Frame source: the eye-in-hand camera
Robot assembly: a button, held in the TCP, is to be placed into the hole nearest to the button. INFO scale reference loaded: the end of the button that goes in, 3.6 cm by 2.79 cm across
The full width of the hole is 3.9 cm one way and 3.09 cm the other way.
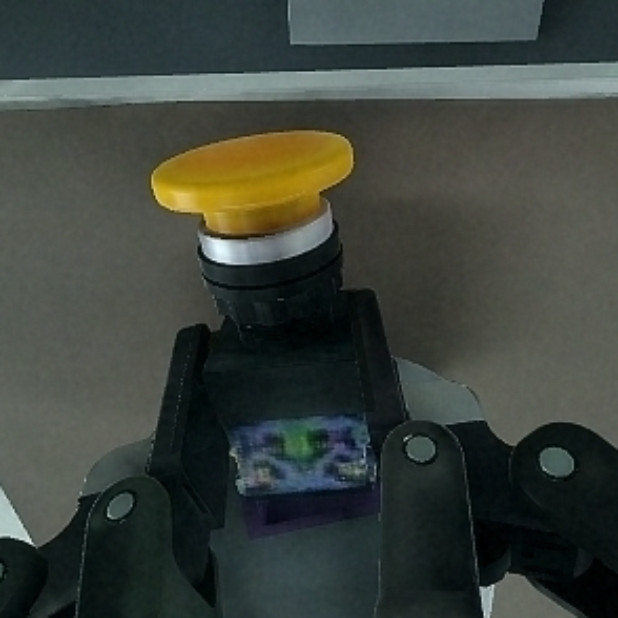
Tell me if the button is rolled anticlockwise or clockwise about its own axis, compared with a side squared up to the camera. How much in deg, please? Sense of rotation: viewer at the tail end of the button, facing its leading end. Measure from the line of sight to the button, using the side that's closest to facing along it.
12.4° clockwise

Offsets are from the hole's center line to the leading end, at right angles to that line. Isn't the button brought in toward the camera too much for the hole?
Yes

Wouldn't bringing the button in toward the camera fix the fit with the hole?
No

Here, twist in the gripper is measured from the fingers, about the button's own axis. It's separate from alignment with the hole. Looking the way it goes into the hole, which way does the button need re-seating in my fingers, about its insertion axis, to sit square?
Counterclockwise

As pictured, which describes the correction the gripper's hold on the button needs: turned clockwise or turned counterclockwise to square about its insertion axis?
It needs to be turned counterclockwise.

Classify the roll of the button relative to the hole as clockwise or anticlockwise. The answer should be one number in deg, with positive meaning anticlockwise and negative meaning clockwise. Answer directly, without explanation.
-10.2

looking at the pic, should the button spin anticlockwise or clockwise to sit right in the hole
anticlockwise
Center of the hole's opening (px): (324, 460)
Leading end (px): (313, 452)
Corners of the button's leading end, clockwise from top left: (255, 420), (378, 410), (383, 492), (236, 503)
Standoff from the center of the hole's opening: 7 mm
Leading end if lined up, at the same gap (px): (321, 443)
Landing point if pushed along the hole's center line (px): (316, 470)
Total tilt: 5.5°
